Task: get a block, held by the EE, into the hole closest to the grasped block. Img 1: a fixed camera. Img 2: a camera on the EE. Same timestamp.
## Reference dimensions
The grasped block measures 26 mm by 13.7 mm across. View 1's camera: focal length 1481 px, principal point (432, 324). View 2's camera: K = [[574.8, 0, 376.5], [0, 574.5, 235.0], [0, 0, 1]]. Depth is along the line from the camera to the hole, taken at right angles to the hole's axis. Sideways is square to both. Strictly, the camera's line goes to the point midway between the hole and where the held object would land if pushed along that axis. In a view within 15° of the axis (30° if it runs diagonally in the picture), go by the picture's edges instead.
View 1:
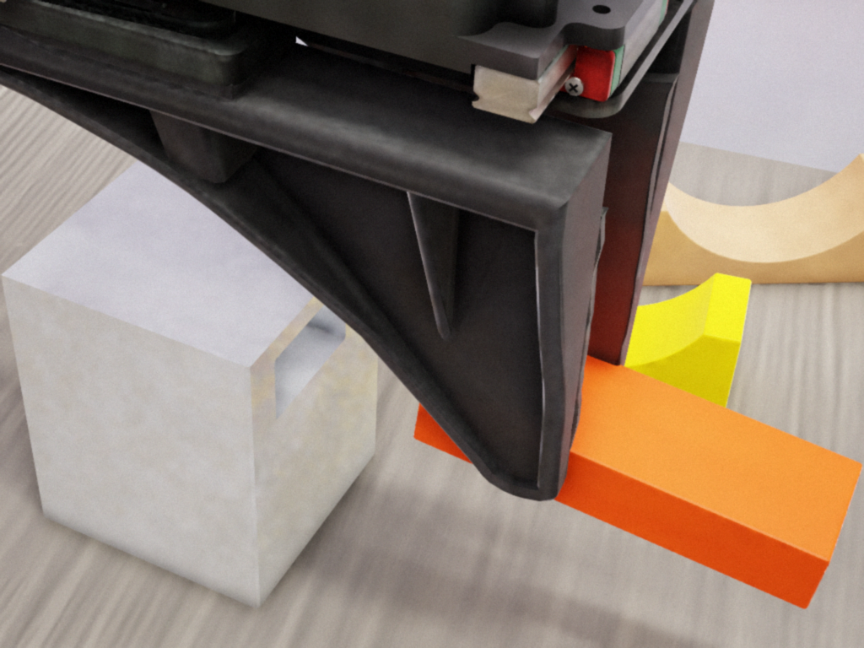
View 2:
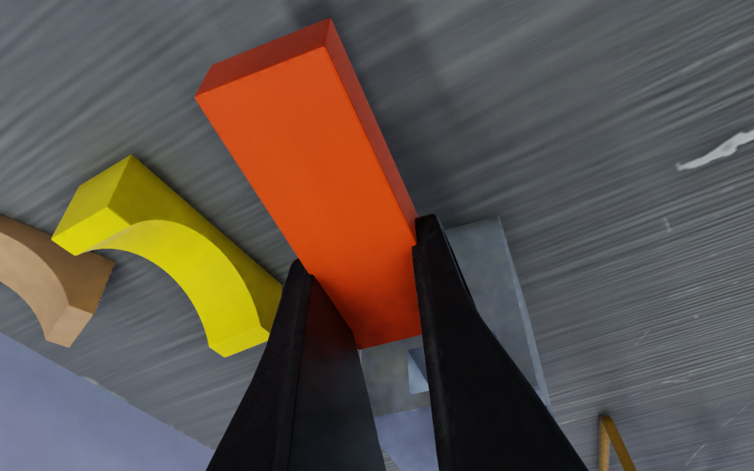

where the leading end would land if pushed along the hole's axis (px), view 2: (432, 367)
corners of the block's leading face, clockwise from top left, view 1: (478, 305), (468, 356), (411, 439), (420, 387)

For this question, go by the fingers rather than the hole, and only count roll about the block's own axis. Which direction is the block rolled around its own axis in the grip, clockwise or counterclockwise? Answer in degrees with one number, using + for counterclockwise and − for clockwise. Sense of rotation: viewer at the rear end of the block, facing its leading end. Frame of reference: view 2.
1

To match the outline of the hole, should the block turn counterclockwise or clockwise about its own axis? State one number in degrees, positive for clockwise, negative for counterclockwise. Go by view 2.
1

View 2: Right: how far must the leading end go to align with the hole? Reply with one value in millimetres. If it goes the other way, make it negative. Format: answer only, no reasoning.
6

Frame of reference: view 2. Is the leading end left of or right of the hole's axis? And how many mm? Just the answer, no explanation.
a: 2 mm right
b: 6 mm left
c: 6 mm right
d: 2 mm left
b

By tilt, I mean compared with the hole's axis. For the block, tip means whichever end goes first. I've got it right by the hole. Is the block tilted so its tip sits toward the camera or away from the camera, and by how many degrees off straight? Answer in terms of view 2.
Tip toward the camera, 5°

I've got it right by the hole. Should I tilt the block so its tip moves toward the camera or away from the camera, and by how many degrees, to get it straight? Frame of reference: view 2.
Tip away from the camera, 5°
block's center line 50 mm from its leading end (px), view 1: (695, 476)
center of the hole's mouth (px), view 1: (311, 348)
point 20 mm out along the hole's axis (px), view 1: (405, 383)
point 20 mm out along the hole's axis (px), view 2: (433, 323)
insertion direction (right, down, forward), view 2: [0.35, 0.65, 0.67]
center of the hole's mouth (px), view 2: (453, 362)
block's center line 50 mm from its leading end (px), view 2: (324, 169)
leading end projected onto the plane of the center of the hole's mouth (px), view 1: (327, 328)
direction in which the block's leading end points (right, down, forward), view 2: [0.37, 0.71, 0.60]
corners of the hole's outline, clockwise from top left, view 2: (406, 349), (495, 330), (504, 375), (409, 394)
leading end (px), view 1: (445, 371)
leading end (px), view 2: (404, 319)
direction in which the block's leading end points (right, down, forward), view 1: [-0.90, -0.37, 0.24]

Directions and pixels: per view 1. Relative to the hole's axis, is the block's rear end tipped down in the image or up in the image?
down

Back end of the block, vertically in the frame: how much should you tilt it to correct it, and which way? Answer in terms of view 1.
3°, up
